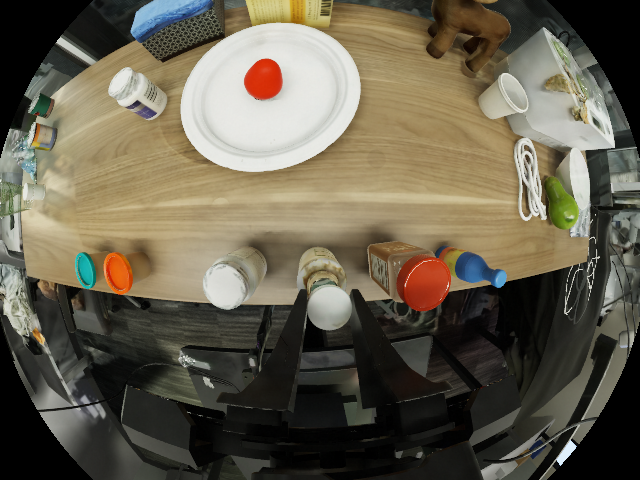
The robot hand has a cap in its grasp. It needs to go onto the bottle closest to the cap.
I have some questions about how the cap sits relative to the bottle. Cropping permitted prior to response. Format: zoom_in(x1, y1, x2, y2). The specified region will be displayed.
zoom_in(280, 250, 380, 350)
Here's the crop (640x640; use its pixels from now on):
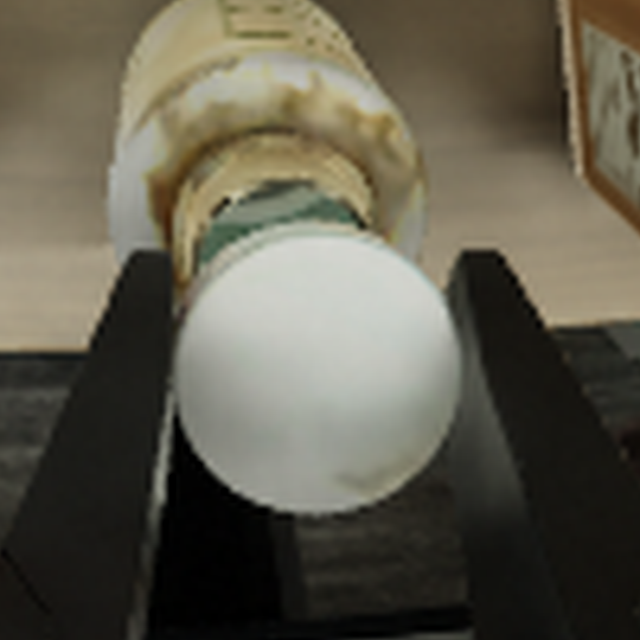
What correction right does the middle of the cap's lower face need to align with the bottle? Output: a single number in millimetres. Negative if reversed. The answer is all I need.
0
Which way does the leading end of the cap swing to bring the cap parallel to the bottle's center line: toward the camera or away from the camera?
Toward
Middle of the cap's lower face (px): (308, 359)
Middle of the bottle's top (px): (282, 266)
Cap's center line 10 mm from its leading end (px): (318, 375)
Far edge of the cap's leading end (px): (341, 490)
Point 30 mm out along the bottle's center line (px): (306, 367)
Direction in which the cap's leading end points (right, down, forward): [-0.06, 0.15, 0.99]
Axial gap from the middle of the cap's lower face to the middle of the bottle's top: 28 mm
